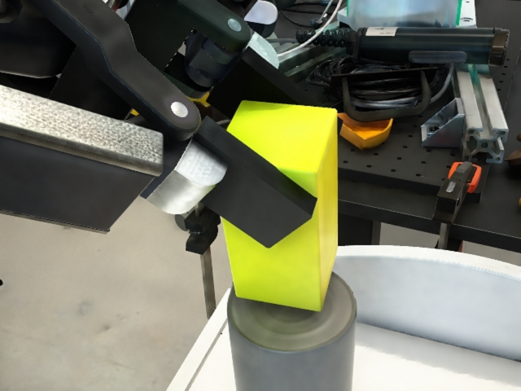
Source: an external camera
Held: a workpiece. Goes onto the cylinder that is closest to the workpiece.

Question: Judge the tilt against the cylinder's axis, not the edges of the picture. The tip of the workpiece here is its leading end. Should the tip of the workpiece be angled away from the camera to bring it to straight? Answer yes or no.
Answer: no

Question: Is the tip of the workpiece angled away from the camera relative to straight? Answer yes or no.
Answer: yes

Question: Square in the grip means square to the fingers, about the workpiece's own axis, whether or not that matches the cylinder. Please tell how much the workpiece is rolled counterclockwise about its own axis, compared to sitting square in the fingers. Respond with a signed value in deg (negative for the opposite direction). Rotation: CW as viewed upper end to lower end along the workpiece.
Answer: 0.4

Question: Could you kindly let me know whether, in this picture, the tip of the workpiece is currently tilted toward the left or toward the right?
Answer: The tip is tilted toward the right.

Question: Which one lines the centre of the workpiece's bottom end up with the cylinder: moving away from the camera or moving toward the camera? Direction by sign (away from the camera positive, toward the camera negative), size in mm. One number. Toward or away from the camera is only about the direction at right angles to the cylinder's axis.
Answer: -10

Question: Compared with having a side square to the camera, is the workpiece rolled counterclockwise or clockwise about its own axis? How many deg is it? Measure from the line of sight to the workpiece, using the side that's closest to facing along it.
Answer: 18.0° clockwise
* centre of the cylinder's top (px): (289, 302)
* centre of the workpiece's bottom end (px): (288, 272)
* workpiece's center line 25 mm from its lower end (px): (283, 221)
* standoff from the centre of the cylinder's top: 5 mm
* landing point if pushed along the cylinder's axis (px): (288, 282)
